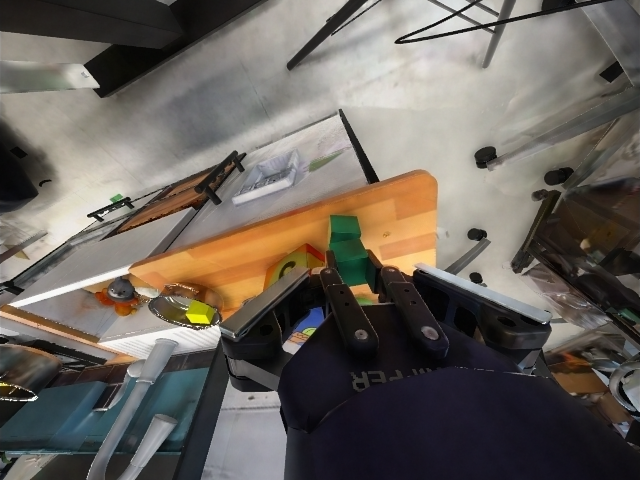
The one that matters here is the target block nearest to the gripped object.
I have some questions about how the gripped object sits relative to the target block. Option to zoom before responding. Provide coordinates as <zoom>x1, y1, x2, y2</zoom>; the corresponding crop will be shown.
<zoom>290, 190, 390, 290</zoom>
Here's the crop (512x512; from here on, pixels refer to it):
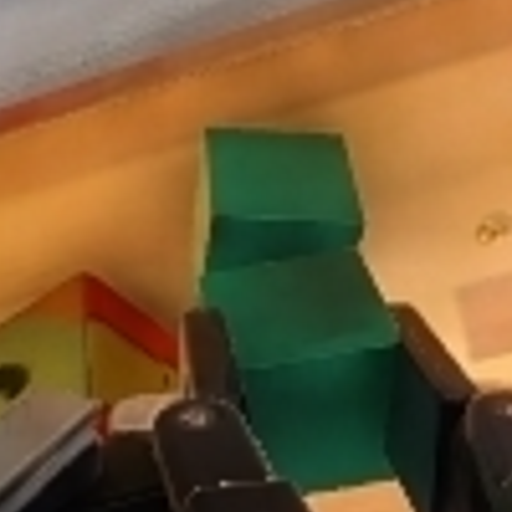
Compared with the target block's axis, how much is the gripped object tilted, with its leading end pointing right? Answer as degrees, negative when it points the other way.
-6
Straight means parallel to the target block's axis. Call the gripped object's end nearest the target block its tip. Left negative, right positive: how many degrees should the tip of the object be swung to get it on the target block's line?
6°
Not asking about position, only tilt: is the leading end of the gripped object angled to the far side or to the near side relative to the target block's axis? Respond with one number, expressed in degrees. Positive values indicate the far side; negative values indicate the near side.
10
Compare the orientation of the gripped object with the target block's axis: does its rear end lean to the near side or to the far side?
near side
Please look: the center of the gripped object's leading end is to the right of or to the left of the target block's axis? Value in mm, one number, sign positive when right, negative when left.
0.1
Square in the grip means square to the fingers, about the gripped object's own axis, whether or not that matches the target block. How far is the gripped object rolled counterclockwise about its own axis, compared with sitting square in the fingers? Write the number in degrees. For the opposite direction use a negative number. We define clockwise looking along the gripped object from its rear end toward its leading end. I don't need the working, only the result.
9
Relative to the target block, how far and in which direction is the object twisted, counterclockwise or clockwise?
It's twisted 13° counterclockwise.
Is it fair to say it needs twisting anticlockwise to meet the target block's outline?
No
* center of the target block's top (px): (277, 276)
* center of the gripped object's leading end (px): (284, 325)
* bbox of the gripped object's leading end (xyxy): [196, 245, 365, 398]
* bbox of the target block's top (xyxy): [194, 215, 367, 332]
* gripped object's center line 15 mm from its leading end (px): (300, 375)
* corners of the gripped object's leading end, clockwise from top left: (196, 274), (358, 245), (365, 372), (216, 398)
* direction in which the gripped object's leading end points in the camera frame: [-0.08, -0.52, 0.85]
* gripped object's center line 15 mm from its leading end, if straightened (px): (293, 387)
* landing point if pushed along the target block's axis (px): (277, 276)
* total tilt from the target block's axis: 12°
